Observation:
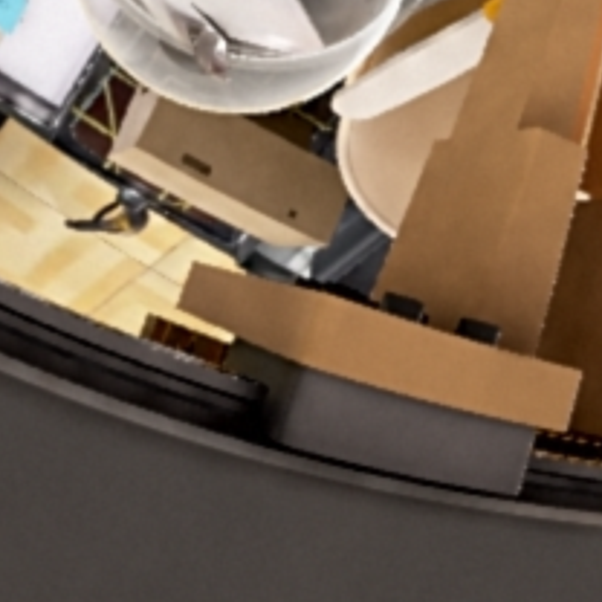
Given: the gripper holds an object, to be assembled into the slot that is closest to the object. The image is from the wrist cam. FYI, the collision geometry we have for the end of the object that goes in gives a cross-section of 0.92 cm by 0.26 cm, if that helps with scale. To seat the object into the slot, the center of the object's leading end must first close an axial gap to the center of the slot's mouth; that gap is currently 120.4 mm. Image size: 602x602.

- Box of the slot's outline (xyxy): [181, 153, 211, 176]
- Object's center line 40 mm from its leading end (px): x=462, y=44
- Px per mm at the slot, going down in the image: 3.2
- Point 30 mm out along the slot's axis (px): x=222, y=157
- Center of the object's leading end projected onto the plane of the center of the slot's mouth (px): x=192, y=159
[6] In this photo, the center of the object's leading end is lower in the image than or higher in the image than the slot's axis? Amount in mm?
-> Higher, 1.5 mm
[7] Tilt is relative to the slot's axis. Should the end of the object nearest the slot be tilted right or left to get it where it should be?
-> right
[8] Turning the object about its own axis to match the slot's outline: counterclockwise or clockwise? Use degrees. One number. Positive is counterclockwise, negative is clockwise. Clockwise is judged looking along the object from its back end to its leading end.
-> -3
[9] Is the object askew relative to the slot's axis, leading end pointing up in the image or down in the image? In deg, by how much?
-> Down, 8 degrees
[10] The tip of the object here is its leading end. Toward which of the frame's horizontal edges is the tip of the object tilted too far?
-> Toward the bottom edge
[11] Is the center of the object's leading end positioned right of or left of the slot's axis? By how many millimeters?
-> Left, 1.5 mm
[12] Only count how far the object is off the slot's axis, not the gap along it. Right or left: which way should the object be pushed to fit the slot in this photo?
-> It should be pushed to the right.
